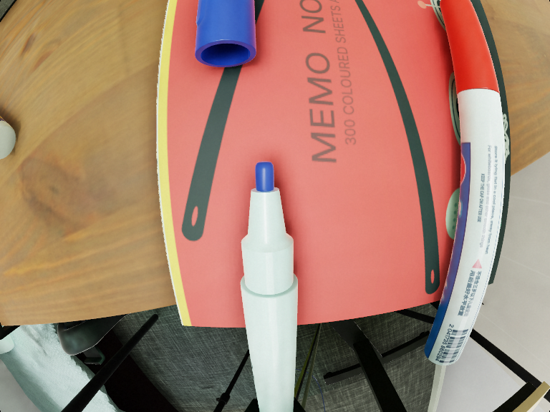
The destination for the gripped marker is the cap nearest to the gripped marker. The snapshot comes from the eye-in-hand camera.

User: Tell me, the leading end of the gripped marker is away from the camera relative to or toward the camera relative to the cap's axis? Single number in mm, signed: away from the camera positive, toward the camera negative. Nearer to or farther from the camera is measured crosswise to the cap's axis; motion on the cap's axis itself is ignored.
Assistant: -5.1

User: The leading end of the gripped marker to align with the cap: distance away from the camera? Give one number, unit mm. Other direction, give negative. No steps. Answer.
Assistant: 5.1

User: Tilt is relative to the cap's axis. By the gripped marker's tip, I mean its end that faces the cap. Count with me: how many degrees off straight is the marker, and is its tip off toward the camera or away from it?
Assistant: 7 degrees, toward the camera.

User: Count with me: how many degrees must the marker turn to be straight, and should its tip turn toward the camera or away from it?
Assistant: 7 degrees, away from the camera.
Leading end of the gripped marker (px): (264, 161)
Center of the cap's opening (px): (225, 55)
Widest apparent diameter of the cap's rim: 49 px
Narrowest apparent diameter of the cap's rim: 22 px
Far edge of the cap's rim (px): (227, 65)
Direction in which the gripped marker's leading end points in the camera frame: [-0.03, -0.96, -0.28]
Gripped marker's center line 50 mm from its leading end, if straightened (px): (274, 350)
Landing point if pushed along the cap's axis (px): (259, 44)
